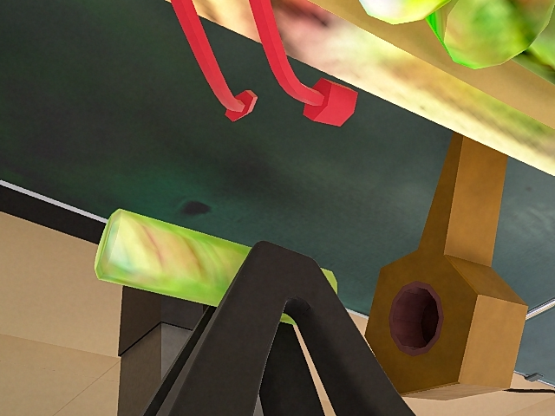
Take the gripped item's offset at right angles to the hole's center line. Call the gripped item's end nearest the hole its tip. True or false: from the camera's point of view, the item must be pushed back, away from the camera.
False

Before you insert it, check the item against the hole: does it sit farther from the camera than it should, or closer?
Farther

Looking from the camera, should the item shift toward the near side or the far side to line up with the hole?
Near side

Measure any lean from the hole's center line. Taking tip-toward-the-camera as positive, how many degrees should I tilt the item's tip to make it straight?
-2.4 degrees

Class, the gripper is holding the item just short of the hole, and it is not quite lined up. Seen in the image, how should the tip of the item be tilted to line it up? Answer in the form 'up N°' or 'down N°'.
up 3.2°

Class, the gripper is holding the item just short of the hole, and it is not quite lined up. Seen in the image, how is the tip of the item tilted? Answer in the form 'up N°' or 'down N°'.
down 3.2°
